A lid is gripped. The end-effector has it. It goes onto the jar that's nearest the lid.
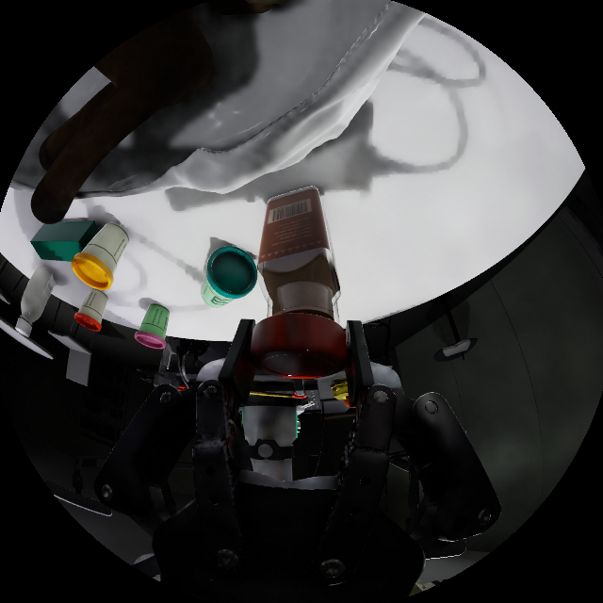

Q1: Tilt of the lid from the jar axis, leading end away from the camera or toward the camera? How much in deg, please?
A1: away, 2°
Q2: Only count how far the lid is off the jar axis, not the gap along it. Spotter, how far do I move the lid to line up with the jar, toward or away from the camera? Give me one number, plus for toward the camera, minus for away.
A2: -5.6 mm
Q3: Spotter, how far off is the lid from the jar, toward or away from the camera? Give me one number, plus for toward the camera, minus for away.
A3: +5.6 mm
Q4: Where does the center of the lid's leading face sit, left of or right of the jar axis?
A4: left
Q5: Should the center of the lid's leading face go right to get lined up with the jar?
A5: yes
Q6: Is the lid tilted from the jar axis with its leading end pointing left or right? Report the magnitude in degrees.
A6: right, 4°
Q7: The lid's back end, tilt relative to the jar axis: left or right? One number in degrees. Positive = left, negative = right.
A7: 4
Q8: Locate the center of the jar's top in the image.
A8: [303, 325]
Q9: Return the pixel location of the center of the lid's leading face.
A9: [299, 337]
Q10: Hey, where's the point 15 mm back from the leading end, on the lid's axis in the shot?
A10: [297, 366]
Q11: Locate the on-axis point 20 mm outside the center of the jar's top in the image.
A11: [304, 362]
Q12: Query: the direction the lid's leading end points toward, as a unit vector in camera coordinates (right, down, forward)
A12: [0.04, -0.81, 0.58]
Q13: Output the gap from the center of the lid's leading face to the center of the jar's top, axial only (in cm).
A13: 0.88 cm
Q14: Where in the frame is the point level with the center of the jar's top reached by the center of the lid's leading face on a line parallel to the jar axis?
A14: [298, 320]
